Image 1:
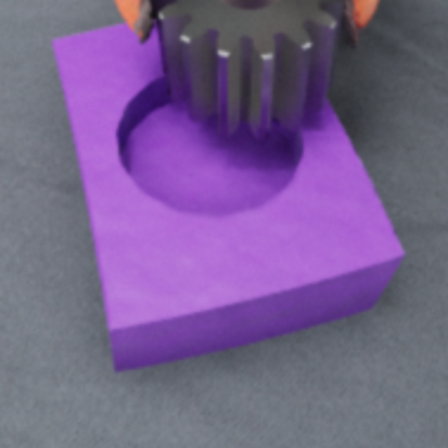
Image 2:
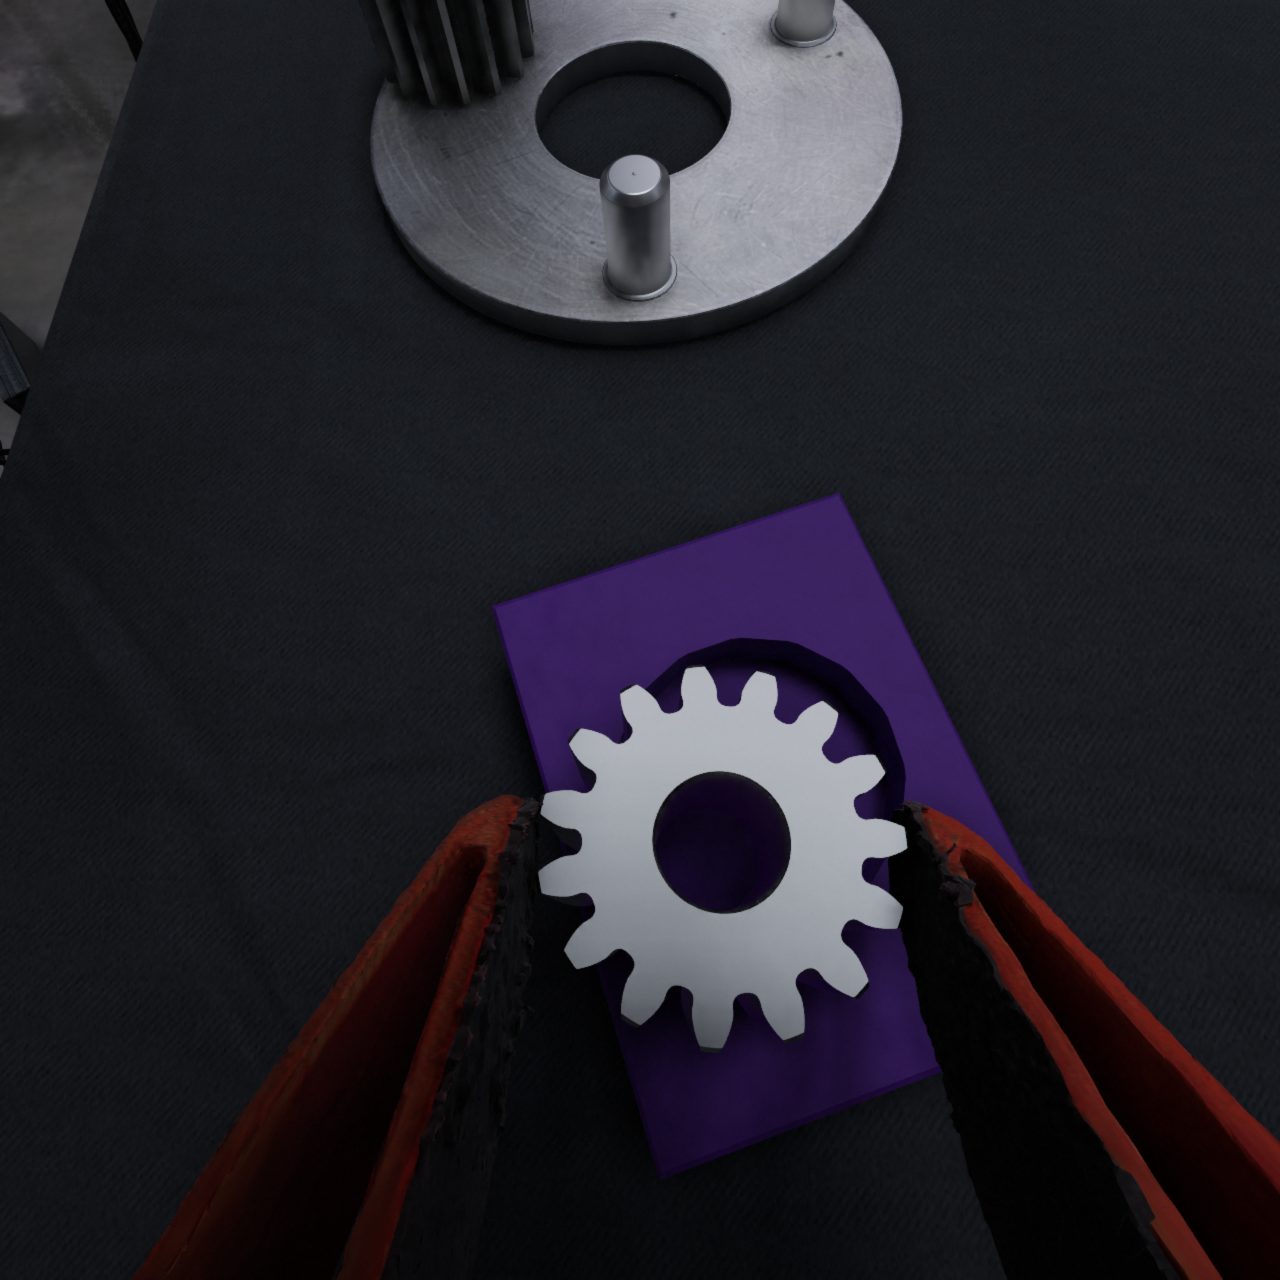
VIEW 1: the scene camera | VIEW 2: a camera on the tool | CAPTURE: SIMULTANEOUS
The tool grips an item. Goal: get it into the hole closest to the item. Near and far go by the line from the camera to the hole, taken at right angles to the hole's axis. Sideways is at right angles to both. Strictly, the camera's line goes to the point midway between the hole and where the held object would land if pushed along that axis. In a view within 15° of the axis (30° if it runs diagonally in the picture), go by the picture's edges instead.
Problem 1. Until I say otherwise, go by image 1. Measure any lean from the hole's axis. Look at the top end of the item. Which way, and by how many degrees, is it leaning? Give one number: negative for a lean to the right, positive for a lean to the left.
+2.1°
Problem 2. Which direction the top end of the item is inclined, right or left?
It is inclined to the left.
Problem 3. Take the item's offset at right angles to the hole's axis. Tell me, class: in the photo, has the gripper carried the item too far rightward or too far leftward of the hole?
It has carried it too far rightward.
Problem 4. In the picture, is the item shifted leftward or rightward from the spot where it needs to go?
It's shifted rightward.
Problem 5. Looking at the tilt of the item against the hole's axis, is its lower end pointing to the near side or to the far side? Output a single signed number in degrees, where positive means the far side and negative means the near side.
+2.9
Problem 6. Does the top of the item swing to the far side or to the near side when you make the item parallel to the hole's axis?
Far side
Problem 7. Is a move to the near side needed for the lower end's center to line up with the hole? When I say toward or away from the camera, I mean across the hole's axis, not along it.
Yes
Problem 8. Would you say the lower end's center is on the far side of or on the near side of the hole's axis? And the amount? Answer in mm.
Far side, 14 mm
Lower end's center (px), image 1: [248, 70]
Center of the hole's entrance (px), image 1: [210, 133]
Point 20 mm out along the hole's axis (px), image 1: [211, 71]
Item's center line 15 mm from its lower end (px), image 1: [248, 22]
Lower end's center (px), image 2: [704, 862]
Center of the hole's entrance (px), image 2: [759, 773]
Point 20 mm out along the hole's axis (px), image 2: [774, 750]
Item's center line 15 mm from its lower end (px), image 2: [713, 850]
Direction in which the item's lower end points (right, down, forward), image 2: [0.01, 0.37, 0.93]
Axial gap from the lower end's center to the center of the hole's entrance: 8 mm
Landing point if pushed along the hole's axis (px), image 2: [702, 864]
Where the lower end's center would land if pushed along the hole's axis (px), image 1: [246, 92]
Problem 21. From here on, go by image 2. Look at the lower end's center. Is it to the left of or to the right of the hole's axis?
Left
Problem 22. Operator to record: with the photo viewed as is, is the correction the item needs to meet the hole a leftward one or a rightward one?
Rightward
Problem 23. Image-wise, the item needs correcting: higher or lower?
Higher
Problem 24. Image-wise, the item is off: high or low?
Low
